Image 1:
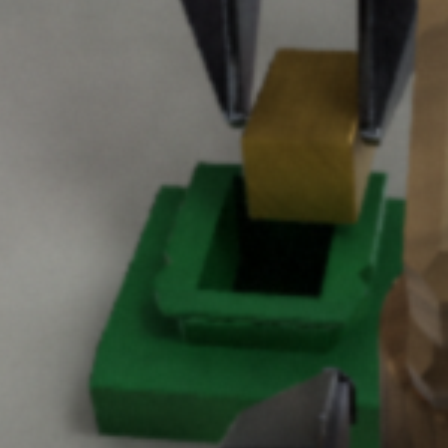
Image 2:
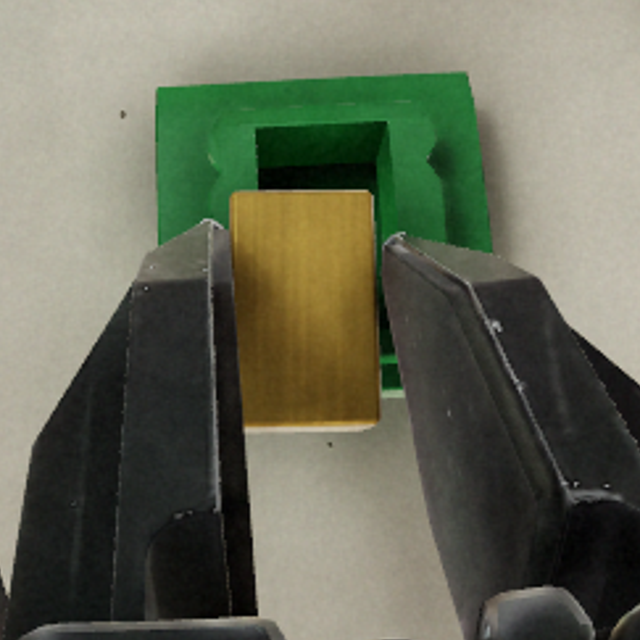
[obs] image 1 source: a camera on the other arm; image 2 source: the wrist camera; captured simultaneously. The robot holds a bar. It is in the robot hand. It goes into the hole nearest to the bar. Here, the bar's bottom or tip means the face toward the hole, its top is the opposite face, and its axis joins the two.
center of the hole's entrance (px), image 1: (273, 233)
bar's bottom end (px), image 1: (317, 174)
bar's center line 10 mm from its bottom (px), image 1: (313, 116)
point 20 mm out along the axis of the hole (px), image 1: (264, 115)
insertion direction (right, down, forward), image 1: [0.02, 0.75, 0.67]
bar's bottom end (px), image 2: (298, 325)
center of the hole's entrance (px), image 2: (329, 225)
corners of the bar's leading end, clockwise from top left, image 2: (230, 221), (359, 220), (367, 430), (232, 433)
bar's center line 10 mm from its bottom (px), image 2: (302, 311)
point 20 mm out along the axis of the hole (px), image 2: (338, 176)
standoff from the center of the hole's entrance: 1.9 mm
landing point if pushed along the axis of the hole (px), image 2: (297, 327)
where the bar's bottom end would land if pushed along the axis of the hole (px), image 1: (318, 184)
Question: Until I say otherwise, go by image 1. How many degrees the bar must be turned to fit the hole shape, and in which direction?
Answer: 2° counterclockwise
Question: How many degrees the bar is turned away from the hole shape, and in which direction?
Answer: 2° clockwise
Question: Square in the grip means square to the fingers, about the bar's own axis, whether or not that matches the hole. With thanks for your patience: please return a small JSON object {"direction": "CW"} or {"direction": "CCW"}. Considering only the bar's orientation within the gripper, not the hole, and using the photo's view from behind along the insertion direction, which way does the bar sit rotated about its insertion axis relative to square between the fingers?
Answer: {"direction": "CW"}
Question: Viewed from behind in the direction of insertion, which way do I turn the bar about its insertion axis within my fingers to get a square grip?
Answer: Anticlockwise
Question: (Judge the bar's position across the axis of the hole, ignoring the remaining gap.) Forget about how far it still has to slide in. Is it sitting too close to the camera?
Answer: No
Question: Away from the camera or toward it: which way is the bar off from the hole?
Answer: away
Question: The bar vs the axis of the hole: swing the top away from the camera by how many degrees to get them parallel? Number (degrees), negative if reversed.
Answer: -1
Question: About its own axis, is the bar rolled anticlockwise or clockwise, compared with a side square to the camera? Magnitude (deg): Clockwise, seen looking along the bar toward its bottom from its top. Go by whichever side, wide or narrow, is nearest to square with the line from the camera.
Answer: clockwise, 12 deg
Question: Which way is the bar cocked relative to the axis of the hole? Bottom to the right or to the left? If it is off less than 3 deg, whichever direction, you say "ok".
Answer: ok
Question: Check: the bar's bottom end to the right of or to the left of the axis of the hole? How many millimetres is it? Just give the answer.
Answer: right, 7.0 mm
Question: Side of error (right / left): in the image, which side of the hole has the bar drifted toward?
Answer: Right
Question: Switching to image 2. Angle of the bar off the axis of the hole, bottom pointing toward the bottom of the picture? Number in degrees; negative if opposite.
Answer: -1
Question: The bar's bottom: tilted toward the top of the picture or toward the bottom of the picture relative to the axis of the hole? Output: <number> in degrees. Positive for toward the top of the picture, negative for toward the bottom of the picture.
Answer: 1
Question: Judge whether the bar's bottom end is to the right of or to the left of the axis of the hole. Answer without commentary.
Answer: left
